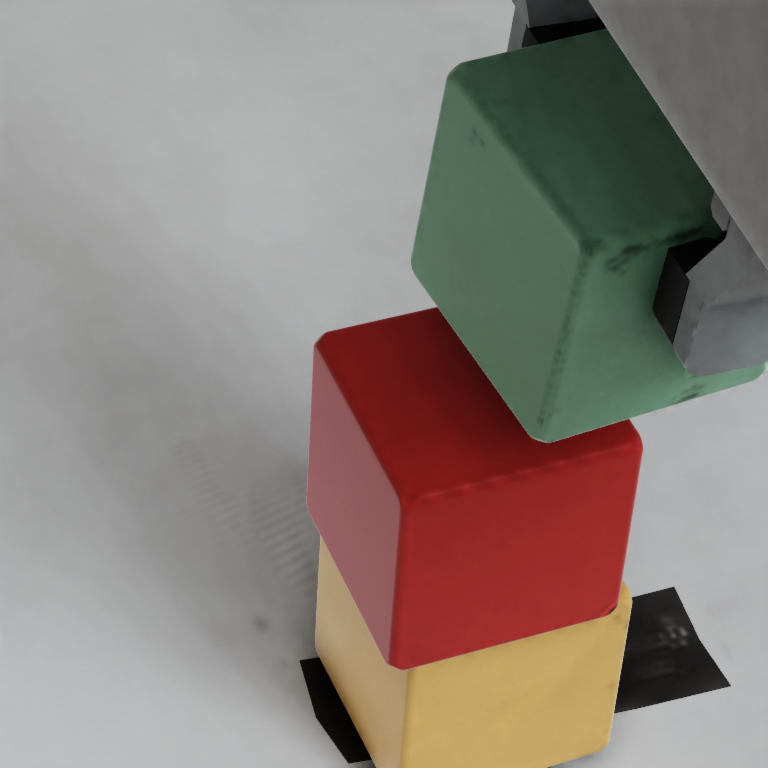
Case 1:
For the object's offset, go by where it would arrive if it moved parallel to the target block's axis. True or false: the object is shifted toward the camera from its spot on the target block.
True
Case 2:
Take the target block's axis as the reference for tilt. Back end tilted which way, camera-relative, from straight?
Toward the camera.
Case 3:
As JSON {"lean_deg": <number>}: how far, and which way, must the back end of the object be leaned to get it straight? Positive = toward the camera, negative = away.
{"lean_deg": -2}
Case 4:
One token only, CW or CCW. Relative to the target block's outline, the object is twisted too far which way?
CCW
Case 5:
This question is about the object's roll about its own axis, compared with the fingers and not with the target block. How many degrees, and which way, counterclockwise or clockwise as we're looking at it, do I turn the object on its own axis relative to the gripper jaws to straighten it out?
7 degrees clockwise
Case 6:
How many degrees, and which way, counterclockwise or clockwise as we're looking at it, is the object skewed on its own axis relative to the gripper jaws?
7 degrees counterclockwise
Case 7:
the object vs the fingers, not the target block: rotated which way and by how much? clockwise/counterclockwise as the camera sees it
counterclockwise, 7°
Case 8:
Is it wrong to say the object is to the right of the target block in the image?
No
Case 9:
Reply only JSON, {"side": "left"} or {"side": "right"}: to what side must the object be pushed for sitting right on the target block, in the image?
{"side": "left"}
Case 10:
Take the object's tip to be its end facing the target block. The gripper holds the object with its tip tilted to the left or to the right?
The tip is tilted to the left.
